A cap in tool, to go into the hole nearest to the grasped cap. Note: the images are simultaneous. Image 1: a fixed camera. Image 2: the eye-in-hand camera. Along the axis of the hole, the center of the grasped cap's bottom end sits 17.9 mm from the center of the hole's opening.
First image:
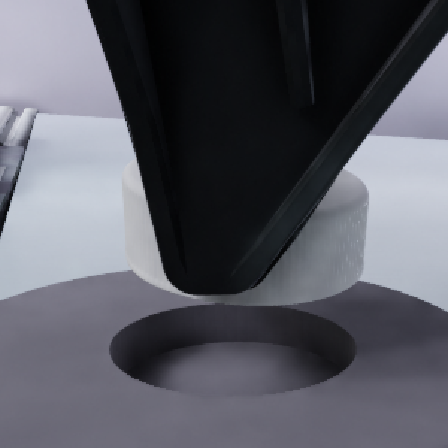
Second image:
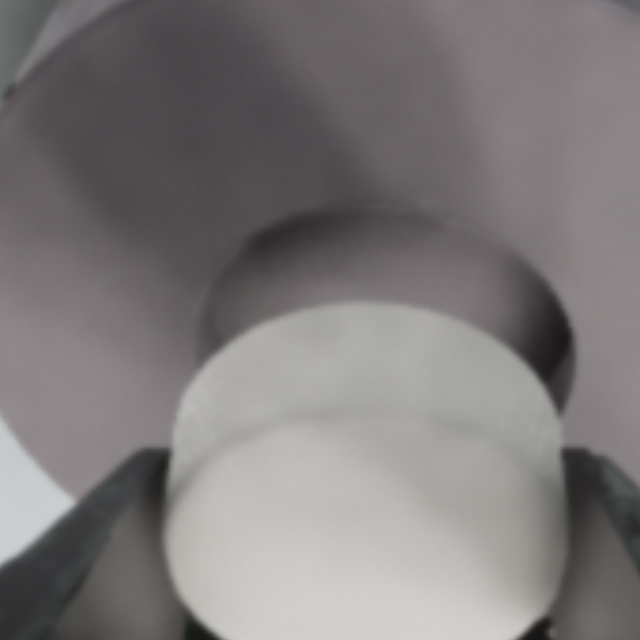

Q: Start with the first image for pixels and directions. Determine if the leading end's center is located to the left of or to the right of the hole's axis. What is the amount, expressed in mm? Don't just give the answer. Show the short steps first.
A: Leading end at (250, 257), hole at (239, 342)
Gap along the axis ≈ 17.9 mm
Pushed straight in, it lands at (250, 344)
Its miss has a component of 11.2 px to the right
Scale that way ≈ 5.23 px/mm
Offset = 11.2 / 5.23 = 2.1 mm
Answer: right, 2.1 mm

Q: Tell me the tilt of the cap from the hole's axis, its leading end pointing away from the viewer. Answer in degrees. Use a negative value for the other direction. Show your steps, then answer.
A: Leading end at (250, 257)
10 mm back along its center line: (251, 206)
If it were straight, that would be at (250, 204)
The difference has a component of 1.1 px toward the viewer
At about 1.19 px/mm, that's 1.1 / 1.19 = 0.9 mm
Its rear end leans asin(0.9 / 10) = 5° that way, so its leading end points away from the viewer
Answer: +5

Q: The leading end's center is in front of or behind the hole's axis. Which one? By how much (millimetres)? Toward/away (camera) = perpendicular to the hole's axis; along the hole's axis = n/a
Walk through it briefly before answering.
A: The first image: leading end at (250, 257), hole at (239, 342)
The second image: leading end at (367, 453), hole at (382, 360)
Let g be the gap along the axis, d the offset away from the first image's camera, and s the offset to the right in the first image
s ≈ 2.1 mm
In the first image it looks 16.2 mm out along the axis: 0.92 g + 0.39 d = 16.2
In the second image it looks -0.1 mm across the axis (right is positive): -0.95 d - 0.32 s = -0.1
Solving: g = 17.9 mm, d = -0.6 mm
Answer: in front, 0.6 mm

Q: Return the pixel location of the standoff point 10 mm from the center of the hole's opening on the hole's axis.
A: (238, 295)

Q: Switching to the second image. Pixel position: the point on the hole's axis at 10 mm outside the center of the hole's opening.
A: (373, 417)

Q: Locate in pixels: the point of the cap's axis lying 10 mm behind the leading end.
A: (365, 519)

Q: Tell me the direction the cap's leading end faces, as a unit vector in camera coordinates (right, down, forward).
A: [0.03, -0.64, 0.77]

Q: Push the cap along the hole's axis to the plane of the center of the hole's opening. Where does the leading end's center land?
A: (383, 347)
